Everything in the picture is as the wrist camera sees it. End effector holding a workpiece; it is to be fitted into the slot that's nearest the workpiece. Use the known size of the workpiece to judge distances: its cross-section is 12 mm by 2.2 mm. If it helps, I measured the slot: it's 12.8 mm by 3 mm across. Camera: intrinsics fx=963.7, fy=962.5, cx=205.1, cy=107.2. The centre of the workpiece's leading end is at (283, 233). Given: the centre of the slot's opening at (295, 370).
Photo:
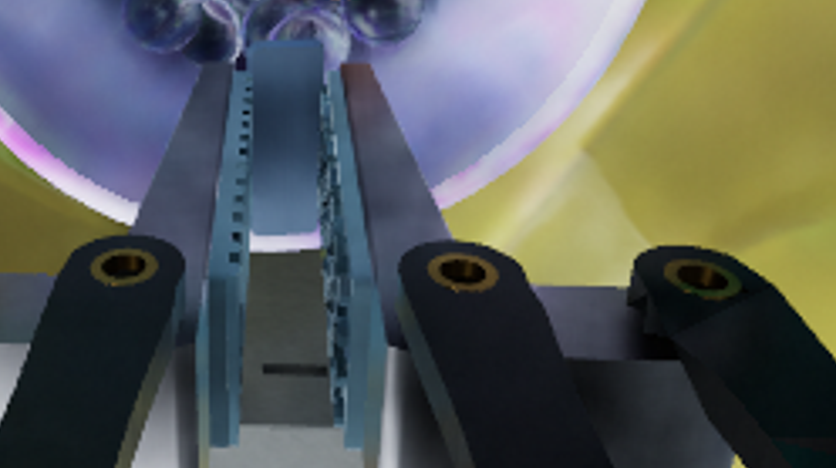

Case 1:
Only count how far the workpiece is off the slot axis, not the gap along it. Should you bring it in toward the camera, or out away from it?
Out away from it

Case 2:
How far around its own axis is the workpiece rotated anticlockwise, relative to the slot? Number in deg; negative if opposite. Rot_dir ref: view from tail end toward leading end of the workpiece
6

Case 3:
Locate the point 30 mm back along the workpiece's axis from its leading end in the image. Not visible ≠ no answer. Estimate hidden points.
(286, 69)

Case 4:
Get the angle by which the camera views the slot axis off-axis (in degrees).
50°

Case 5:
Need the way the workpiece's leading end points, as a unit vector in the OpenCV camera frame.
[0.02, 0.91, 0.42]

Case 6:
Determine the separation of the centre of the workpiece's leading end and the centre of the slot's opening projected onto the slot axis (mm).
35 mm

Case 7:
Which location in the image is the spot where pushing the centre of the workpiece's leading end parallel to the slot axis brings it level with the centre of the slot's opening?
(276, 394)

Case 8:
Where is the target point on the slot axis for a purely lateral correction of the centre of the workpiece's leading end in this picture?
(303, 213)
